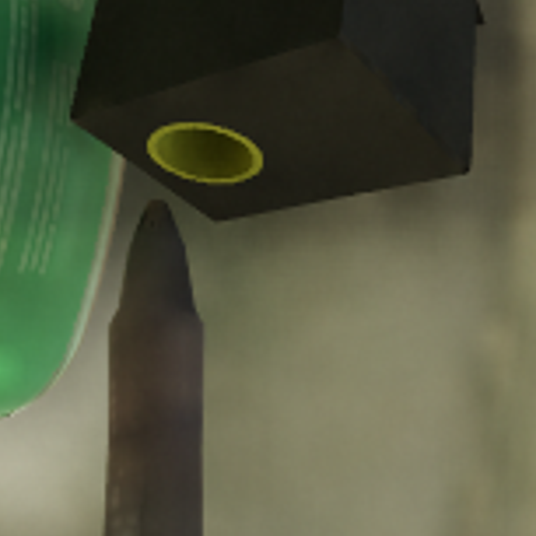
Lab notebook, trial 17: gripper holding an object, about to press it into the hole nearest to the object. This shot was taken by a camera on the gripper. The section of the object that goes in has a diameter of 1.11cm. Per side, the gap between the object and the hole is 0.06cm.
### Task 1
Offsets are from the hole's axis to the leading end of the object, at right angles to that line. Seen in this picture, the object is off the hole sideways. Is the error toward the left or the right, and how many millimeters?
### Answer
Toward the left, 4.6 mm
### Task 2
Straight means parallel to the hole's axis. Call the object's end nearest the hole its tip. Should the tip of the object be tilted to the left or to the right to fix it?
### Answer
The tip should be tilted to the right.
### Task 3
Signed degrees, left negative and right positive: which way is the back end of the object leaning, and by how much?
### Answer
+9°
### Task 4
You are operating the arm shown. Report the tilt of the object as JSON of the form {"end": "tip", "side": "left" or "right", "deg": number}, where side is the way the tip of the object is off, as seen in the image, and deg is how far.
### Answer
{"end": "tip", "side": "left", "deg": 9}
